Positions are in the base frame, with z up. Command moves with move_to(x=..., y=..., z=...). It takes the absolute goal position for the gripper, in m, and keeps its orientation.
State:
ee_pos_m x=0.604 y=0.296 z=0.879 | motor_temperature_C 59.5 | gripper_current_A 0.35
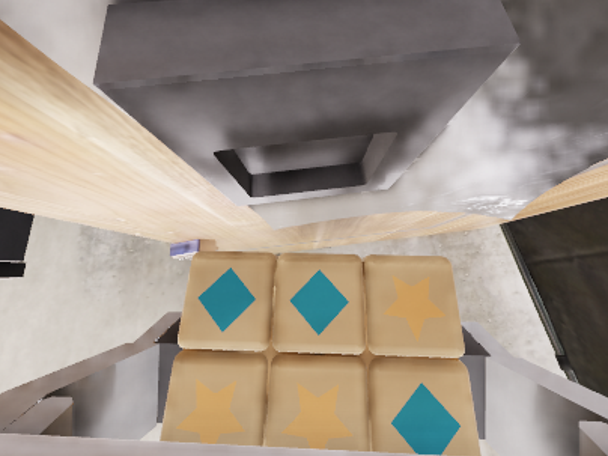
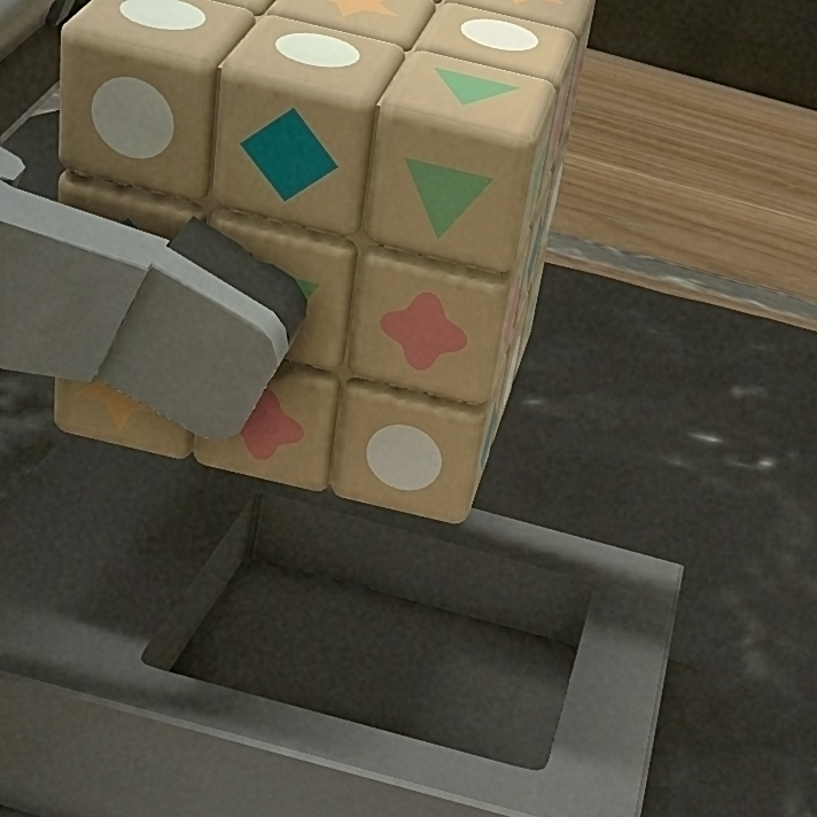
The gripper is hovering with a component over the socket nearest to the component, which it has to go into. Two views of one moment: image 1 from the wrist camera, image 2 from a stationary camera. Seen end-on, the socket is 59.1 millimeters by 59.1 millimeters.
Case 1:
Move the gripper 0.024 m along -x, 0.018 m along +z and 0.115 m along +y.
move_to(x=0.580, y=0.411, z=0.897)
